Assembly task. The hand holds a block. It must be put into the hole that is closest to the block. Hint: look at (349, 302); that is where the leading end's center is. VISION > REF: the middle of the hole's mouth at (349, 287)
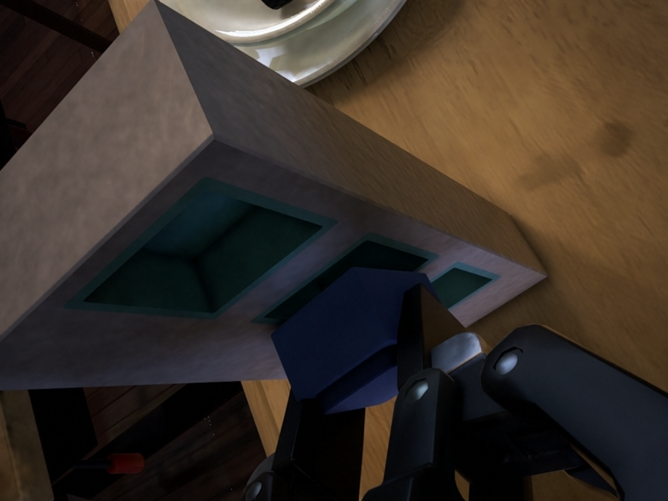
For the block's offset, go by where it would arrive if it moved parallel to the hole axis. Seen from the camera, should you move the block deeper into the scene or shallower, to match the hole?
Shallower
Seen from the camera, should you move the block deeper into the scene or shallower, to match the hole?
Shallower
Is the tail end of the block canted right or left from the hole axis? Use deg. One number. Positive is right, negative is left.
-1
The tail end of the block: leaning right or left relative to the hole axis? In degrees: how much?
Left, 1 degree
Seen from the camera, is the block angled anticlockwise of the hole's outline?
Yes
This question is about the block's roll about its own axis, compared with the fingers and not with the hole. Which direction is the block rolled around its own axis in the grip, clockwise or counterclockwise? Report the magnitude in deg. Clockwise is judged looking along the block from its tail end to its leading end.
Counterclockwise, 9 degrees
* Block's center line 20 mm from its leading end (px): (382, 372)
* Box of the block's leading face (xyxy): [268, 265, 426, 334]
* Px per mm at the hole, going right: 4.0
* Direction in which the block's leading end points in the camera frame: [-0.39, -0.82, 0.41]
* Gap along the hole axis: 1.4 mm
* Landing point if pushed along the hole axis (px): (347, 298)
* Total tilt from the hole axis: 1 degree
